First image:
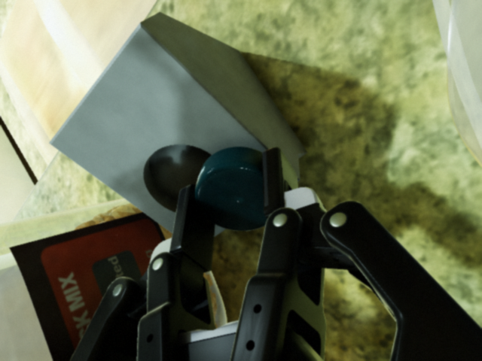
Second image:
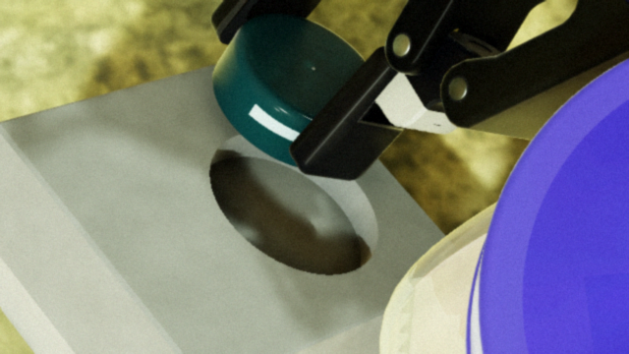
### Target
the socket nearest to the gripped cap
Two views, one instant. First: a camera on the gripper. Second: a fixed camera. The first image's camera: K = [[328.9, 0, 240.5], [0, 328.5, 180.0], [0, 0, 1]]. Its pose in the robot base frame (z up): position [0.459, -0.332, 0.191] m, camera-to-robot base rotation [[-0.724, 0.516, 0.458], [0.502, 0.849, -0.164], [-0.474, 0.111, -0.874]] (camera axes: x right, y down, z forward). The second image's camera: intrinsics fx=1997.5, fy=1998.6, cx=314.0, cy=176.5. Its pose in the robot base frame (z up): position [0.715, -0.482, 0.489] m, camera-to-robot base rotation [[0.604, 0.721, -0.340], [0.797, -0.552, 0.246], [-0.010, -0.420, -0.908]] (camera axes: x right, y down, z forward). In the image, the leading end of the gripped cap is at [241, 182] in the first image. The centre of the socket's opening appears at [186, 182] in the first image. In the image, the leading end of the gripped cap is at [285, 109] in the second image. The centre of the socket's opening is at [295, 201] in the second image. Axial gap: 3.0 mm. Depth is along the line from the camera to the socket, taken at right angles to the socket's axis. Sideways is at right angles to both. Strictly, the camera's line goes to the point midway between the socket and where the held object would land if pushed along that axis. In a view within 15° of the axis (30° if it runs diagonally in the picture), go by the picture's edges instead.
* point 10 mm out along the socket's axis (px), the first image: [181, 194]
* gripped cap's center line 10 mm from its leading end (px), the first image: [239, 195]
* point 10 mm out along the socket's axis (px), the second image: [314, 173]
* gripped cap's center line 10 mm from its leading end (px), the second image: [304, 81]
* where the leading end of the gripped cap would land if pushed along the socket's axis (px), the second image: [280, 117]
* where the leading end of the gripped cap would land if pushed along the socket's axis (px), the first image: [241, 178]
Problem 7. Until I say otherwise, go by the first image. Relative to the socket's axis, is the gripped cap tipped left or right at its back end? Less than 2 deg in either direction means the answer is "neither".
neither
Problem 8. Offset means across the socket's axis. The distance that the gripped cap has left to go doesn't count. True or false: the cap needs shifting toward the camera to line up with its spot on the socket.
False
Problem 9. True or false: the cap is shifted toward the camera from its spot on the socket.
True
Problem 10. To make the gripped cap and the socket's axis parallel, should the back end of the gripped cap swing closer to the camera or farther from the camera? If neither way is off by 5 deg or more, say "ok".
ok
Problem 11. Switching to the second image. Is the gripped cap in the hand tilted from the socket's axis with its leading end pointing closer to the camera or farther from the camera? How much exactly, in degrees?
1.0 deg closer
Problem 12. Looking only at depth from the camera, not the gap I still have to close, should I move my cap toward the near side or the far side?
Toward the near side.
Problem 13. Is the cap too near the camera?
No
